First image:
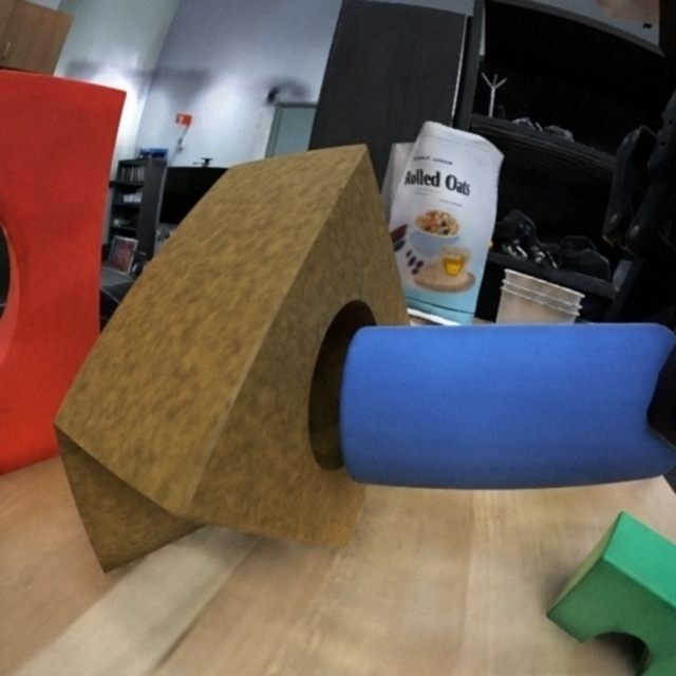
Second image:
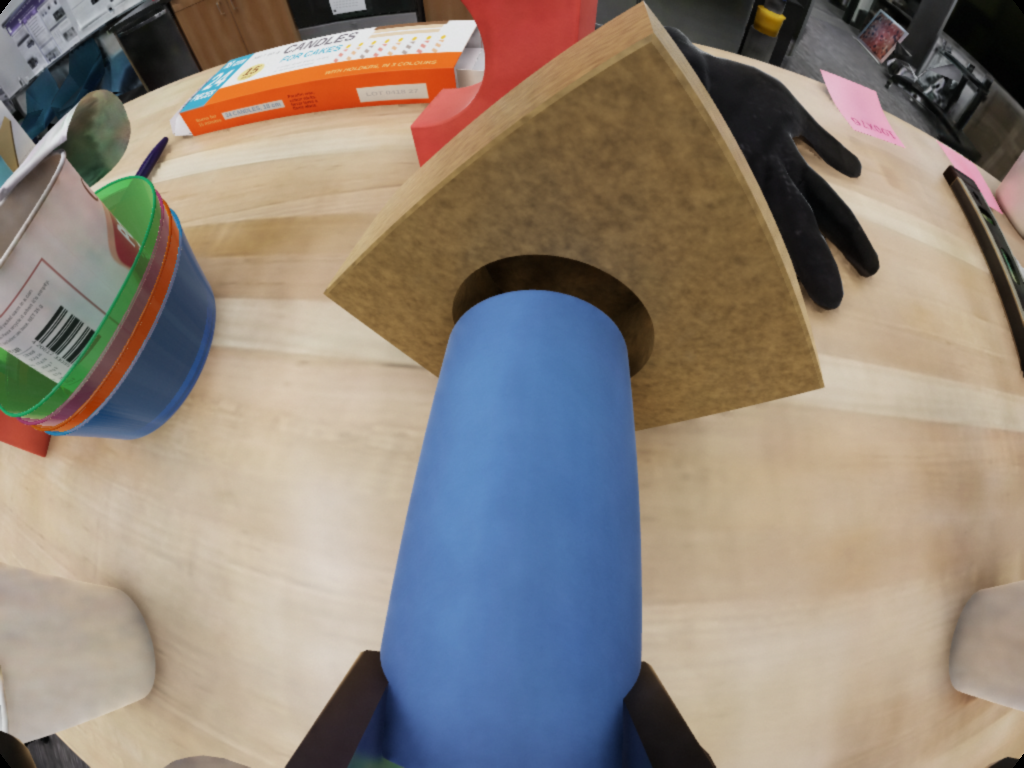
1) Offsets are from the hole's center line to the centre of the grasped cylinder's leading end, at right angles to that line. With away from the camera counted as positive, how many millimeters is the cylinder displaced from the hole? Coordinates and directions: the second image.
3.6 mm
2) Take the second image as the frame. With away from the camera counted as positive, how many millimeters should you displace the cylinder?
-3.6 mm
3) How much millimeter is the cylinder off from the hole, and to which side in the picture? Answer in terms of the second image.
1.8 mm to the left
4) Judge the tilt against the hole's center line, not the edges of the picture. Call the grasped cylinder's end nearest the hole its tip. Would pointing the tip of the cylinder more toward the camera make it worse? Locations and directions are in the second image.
No
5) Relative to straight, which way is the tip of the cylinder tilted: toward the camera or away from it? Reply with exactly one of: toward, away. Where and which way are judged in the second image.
away
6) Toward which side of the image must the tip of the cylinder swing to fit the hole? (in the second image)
Right
